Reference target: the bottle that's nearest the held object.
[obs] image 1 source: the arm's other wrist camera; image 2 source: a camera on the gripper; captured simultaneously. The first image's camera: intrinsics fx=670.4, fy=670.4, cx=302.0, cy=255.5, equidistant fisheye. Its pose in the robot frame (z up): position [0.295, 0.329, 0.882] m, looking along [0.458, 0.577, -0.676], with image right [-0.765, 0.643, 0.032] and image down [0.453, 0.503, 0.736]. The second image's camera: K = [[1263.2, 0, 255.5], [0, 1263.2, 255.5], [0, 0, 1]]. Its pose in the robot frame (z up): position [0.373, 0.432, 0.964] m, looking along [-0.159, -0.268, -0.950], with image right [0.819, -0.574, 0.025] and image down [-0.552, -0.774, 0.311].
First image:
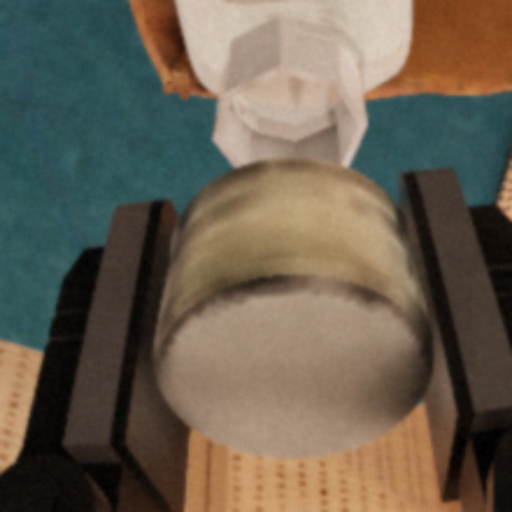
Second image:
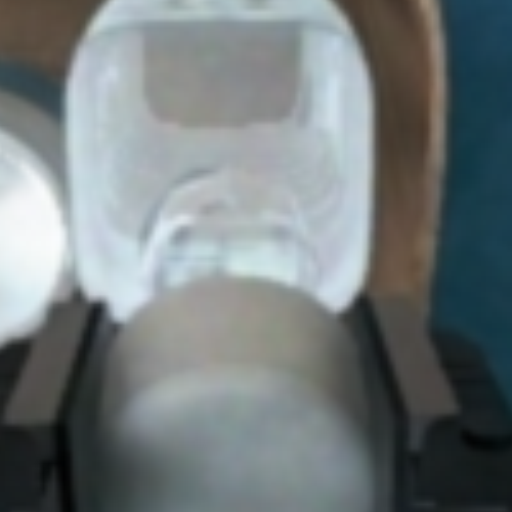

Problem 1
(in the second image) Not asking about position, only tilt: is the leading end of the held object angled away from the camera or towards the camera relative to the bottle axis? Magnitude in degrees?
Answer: towards, 9°
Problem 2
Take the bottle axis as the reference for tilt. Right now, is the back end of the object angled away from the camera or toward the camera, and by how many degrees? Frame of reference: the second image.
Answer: Away from the camera, 9 degrees
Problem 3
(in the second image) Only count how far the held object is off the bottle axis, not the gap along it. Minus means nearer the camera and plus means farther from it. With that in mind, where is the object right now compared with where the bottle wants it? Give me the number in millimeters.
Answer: +2.4 mm
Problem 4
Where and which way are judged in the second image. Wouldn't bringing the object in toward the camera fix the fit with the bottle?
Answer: Yes
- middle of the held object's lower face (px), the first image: (291, 262)
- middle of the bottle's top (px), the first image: (289, 131)
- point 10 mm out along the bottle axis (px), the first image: (290, 169)
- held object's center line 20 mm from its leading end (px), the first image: (294, 375)
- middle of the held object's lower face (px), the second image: (234, 389)
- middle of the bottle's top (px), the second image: (231, 284)
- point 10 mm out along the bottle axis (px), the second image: (232, 308)
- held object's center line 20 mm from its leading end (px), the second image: (234, 491)
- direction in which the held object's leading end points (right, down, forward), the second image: [-0.01, -0.46, 0.89]
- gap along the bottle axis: 31.9 mm
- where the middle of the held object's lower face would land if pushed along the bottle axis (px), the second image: (232, 299)
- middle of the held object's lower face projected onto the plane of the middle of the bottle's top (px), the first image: (288, 120)
